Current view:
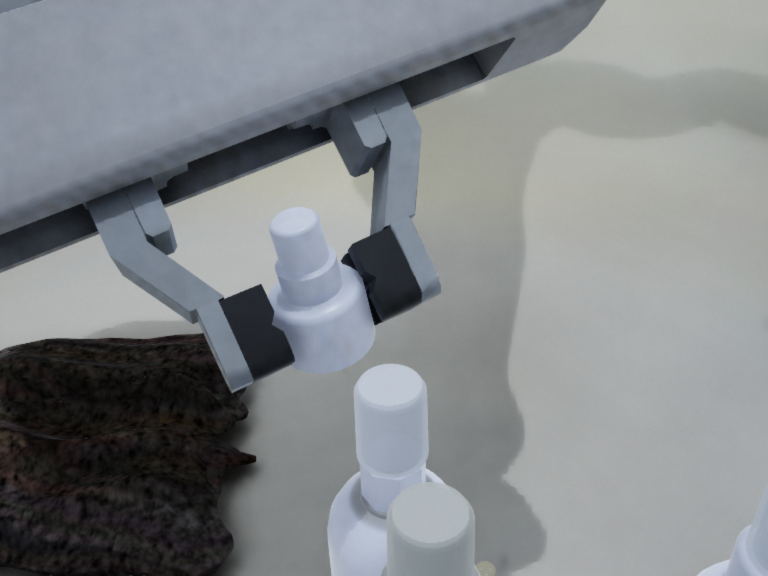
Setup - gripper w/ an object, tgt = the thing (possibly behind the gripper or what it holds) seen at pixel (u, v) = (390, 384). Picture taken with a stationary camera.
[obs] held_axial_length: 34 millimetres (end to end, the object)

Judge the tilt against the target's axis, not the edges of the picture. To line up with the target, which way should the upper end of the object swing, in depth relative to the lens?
Away from the lens
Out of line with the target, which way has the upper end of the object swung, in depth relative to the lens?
Toward the lens
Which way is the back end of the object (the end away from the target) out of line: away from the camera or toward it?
Toward it
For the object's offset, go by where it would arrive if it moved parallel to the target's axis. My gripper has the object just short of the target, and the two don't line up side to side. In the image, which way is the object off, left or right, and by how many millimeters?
Left, 13.6 mm
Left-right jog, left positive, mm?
-13.6 mm
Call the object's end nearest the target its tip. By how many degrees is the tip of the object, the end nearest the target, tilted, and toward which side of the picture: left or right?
8° to the right
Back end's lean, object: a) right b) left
b
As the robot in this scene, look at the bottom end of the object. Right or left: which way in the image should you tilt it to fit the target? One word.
left
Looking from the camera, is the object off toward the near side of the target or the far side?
Far side
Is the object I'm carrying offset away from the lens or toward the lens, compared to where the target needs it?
It's offset away from the lens.
